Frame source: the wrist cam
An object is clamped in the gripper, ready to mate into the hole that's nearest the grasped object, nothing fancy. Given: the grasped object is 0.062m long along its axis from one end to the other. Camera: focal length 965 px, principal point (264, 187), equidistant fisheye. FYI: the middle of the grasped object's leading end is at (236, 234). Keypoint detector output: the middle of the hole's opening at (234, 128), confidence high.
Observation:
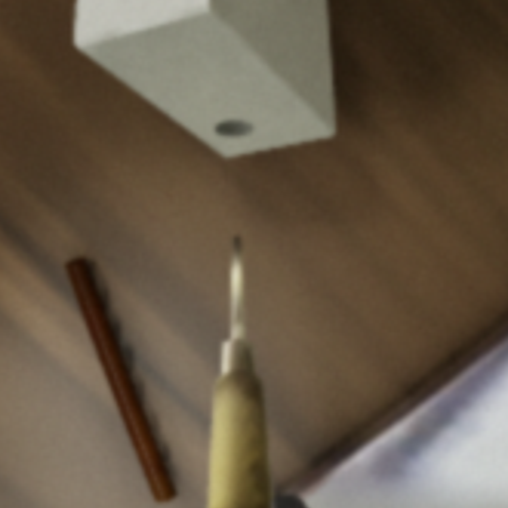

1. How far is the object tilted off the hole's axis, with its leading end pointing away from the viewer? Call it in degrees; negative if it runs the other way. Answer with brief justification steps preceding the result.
If it were straight, the object would be seen about 73° from end-on
It's seen about 61° from end-on
Its rear end leans 73 - 61 = 12° toward the viewer, so its leading end points away from the viewer
=> 12
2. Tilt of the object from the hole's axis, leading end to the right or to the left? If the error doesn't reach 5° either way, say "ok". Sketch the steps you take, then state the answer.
Leading end at (236, 234)
30 mm back along its center line: (240, 441)
If it were straight, that would be at (242, 449)
The difference has a component of 1.9 px to the left
At about 7.68 px/mm, that's 1.9 / 7.68 = 0.2 mm
Its rear end leans asin(0.2 / 30) = 0° that way
=> ok
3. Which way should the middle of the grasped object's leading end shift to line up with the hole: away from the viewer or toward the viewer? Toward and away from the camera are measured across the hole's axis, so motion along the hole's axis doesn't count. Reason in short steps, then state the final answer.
Leading end at (236, 234), hole at (234, 128)
Gap along the axis ≈ 13.2 mm
Pushed straight in, it lands at (234, 147)
Its miss has a component of 19.0 px away from the viewer
Scale that way ≈ 2.77 px/mm
Offset = 19.0 / 2.77 = 6.9 mm
=> toward
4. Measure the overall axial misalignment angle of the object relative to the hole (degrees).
11°
